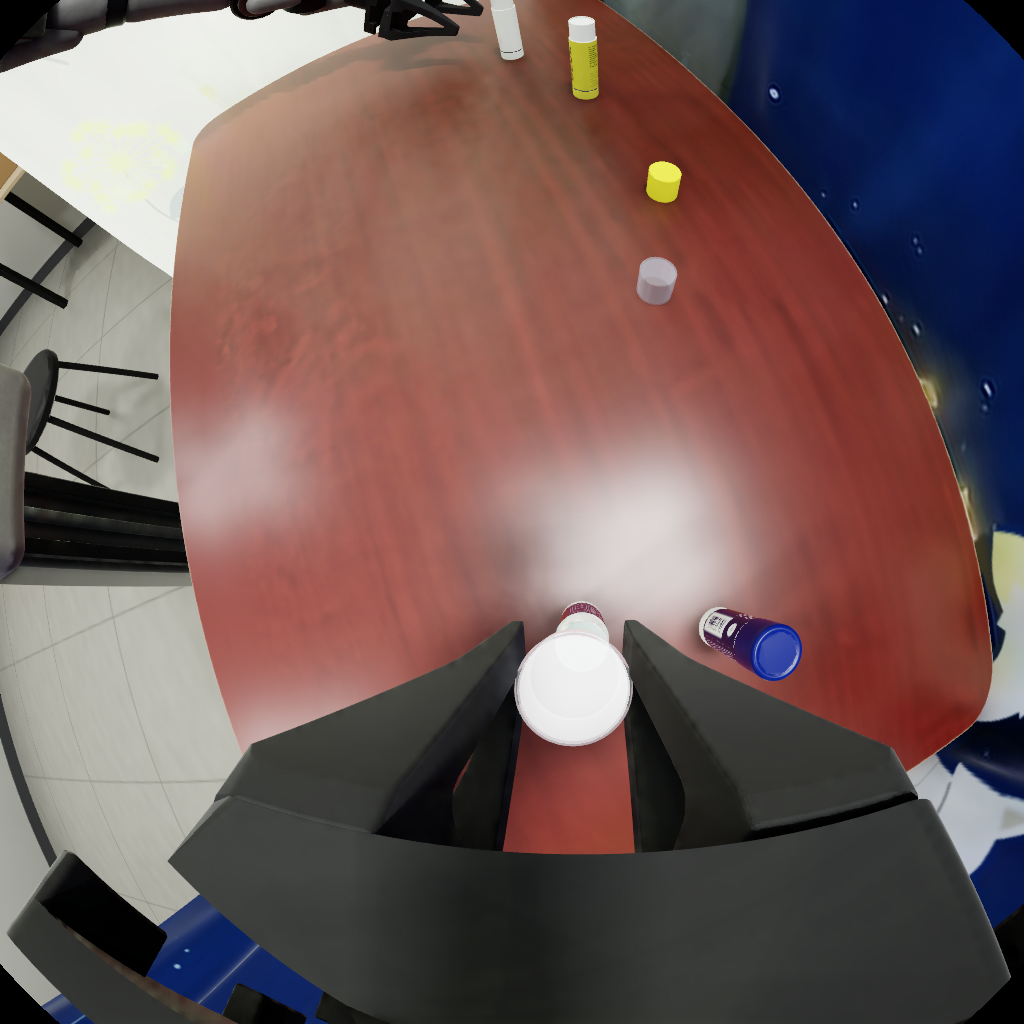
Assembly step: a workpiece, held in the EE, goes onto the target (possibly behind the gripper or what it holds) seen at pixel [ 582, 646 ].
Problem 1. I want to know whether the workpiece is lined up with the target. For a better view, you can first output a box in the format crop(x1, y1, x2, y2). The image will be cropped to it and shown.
crop(440, 540, 660, 760)
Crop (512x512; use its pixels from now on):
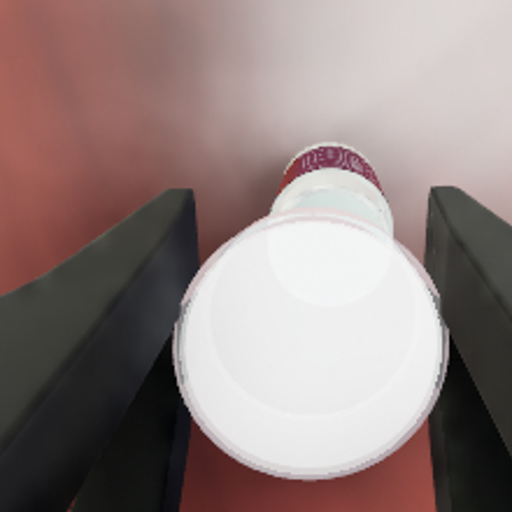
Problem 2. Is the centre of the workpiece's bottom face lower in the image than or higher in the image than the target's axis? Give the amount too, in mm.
higher, 4.6 mm
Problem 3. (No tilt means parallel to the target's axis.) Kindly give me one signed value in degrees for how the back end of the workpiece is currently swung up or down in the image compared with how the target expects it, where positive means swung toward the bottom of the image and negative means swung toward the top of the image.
-6°
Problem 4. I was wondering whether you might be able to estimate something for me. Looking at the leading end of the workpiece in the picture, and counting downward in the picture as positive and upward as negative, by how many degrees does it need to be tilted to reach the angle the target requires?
-6°
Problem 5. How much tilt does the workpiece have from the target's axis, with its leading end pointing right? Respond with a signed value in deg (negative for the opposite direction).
0
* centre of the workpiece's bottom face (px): (312,316)
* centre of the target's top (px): (330,246)
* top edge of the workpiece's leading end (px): (313,206)
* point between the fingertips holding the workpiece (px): (311,238)
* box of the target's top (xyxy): [267, 185, 393, 307]
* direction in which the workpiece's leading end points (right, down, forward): [0.14, 0.22, 0.97]
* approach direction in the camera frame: [0.14, 0.11, 0.98]
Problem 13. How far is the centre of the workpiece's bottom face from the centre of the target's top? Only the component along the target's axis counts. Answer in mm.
Can't tell exactly from nearly end-on: about 70 to 91 mm. A look from the side would settle it.
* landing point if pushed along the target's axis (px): (318,221)
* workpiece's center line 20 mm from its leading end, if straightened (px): (309,364)
